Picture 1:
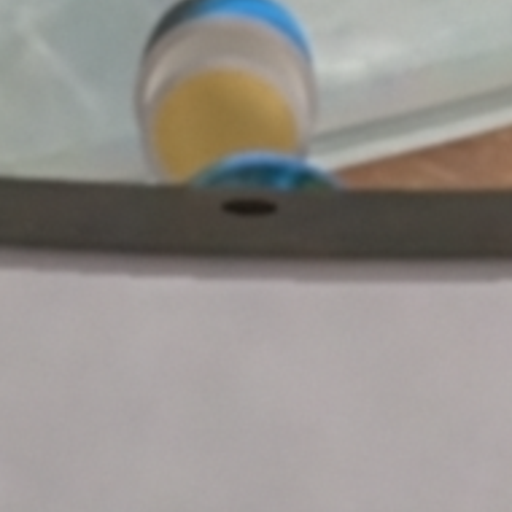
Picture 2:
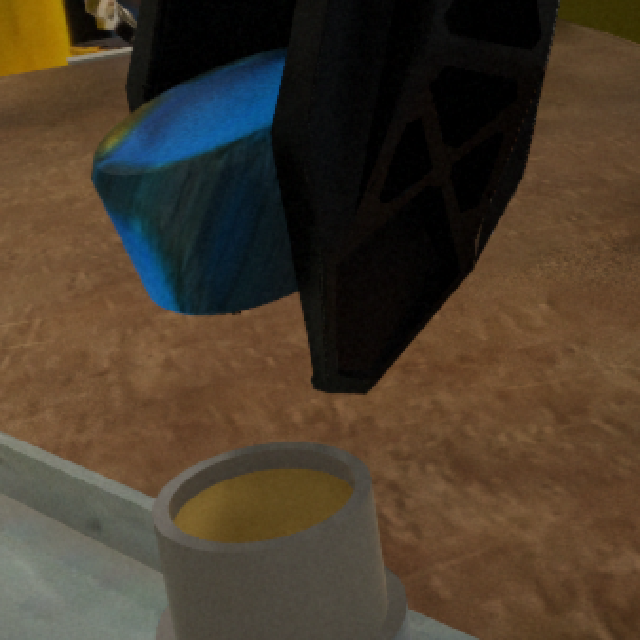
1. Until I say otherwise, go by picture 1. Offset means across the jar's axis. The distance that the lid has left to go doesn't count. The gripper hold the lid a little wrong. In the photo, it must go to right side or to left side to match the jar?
Left side

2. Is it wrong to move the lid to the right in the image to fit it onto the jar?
Yes

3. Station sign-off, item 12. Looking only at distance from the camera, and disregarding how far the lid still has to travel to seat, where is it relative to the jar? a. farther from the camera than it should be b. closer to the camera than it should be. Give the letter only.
a

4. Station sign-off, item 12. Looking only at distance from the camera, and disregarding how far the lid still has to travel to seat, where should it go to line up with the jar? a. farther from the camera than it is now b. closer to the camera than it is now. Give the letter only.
b

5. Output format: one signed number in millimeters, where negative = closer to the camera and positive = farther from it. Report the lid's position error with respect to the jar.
9

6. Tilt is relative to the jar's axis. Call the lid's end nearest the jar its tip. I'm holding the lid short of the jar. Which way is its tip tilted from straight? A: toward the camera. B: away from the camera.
B
